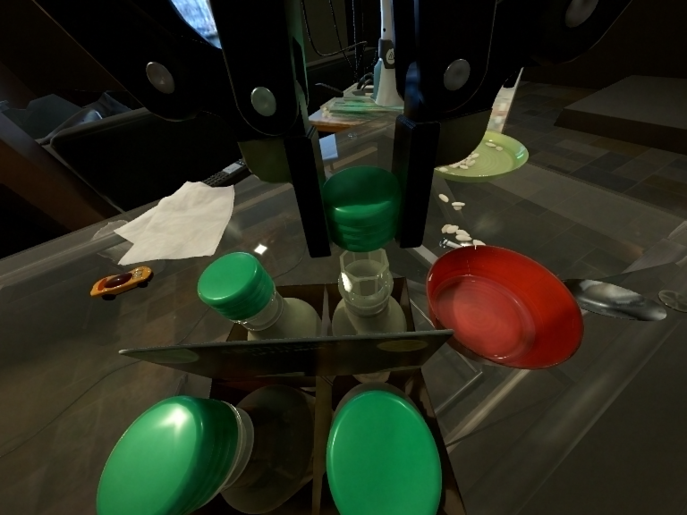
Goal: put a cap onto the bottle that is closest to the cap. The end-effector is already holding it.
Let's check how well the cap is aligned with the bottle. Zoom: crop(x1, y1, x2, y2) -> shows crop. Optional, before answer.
crop(240, 140, 410, 310)
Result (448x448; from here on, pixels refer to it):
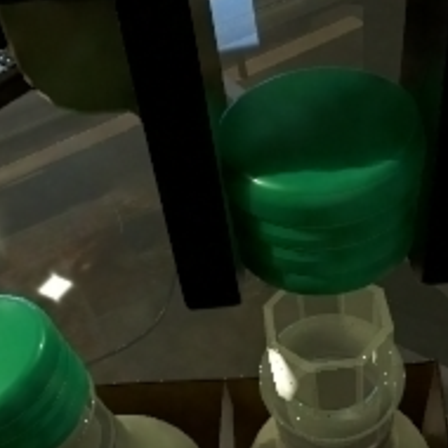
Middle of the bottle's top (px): (326, 317)
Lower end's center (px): (322, 228)
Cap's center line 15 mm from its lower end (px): (317, 138)
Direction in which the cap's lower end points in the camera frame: [0.11, 0.59, 0.80]
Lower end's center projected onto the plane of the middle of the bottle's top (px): (327, 287)
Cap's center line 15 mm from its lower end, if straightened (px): (316, 136)

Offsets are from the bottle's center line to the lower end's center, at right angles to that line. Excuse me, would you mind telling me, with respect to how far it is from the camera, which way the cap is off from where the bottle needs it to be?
Too far from the camera

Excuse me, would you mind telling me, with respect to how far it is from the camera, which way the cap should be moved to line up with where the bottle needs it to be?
Nearer the camera
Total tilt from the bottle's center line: 2°
